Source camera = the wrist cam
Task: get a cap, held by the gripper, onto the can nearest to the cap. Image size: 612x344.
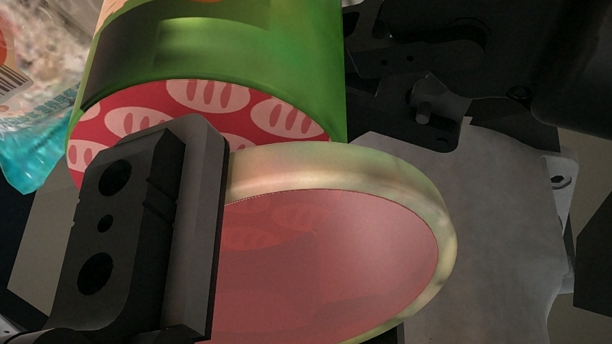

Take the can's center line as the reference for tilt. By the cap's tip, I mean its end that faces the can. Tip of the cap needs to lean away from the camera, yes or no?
No

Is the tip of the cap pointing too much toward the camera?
No

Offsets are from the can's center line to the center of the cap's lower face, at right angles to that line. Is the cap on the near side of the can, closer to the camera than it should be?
Yes

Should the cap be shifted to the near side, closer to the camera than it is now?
No

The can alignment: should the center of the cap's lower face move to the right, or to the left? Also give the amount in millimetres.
Left, 17.8 mm

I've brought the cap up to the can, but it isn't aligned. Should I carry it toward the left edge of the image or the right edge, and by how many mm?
The left edge, 17.8 mm

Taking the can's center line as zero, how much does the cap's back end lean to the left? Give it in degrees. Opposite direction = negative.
-10

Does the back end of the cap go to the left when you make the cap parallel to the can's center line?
Yes

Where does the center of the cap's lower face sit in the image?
[280, 255]

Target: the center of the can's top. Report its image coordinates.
[206, 180]

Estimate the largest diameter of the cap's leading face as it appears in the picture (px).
342 px

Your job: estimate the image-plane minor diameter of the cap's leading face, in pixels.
190 px

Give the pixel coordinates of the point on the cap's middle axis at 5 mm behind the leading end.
[283, 275]

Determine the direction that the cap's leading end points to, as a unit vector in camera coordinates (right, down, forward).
[-0.14, -0.77, 0.63]

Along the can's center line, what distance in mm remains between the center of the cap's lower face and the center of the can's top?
23.8 mm

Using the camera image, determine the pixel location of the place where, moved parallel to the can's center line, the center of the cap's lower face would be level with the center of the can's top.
[284, 166]

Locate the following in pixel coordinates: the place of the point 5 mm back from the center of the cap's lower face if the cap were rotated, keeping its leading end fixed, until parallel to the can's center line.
[279, 276]
